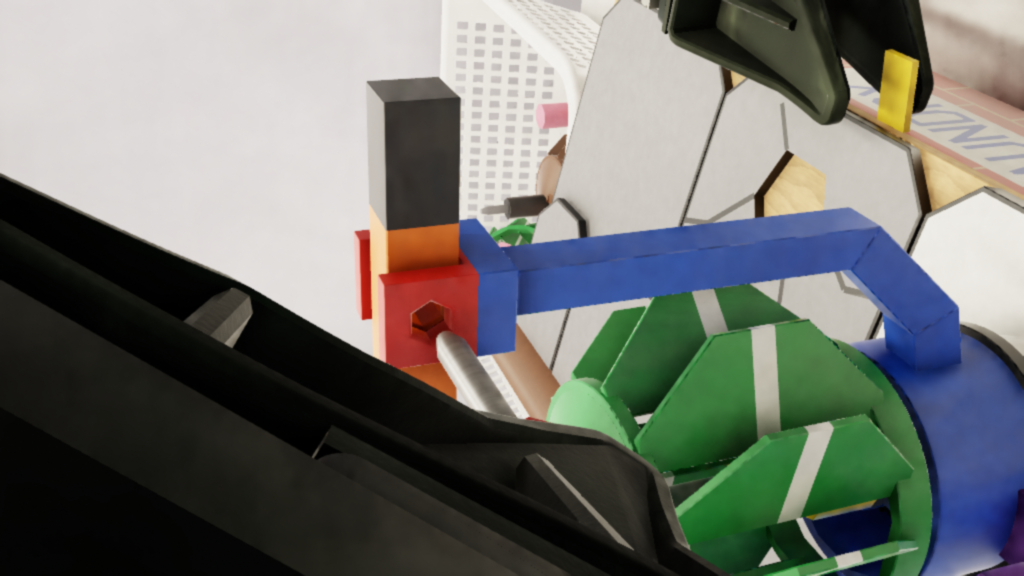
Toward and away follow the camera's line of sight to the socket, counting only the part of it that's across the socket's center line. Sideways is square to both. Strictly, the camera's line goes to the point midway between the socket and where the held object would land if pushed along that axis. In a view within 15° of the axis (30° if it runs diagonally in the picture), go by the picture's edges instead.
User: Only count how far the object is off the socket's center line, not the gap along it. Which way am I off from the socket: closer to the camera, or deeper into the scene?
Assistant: Deeper into the scene.
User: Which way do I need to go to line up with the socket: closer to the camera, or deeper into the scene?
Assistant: Closer to the camera.
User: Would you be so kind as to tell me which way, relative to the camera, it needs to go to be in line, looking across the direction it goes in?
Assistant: Toward the camera
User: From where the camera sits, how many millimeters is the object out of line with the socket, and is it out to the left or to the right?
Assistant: 1 mm, to the right
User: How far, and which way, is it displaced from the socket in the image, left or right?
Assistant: 1 mm right
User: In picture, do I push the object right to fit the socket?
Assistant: No
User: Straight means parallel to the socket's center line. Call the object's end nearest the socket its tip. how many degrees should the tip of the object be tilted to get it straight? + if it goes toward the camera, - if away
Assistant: -10.4°
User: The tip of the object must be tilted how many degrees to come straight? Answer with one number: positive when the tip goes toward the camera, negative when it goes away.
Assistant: -10.4°
